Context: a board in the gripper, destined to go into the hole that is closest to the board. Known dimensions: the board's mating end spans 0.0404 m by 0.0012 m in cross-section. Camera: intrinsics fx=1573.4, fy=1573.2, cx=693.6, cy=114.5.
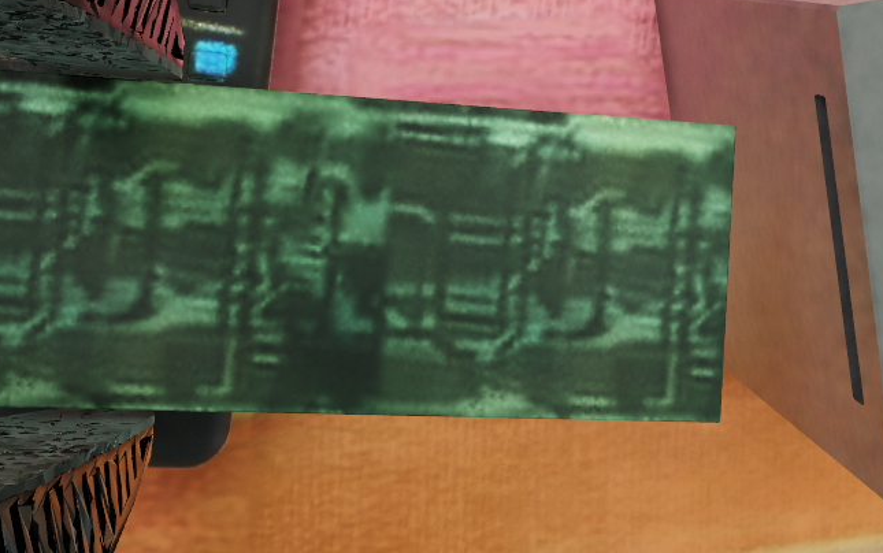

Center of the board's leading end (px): x=727, y=273
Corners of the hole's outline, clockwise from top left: x=814, y=93, x=825, y=96, x=864, y=406, x=853, y=398
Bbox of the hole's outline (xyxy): [814, 93, 864, 406]
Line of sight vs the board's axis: 72.6°
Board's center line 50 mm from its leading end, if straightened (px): x=359, y=353
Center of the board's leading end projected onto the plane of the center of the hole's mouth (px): x=823, y=252
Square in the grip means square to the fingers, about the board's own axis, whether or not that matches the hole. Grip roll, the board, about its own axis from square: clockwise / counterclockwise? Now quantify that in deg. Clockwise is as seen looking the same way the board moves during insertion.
Clockwise, 0.4°
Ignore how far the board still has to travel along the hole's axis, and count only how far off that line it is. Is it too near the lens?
No
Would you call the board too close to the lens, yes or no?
No
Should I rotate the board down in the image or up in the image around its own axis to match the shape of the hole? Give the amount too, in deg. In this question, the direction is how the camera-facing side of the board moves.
Down, 9.9°
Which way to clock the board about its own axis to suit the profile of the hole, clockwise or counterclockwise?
Clockwise
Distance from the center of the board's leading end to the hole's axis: 6 mm
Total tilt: 14.4°
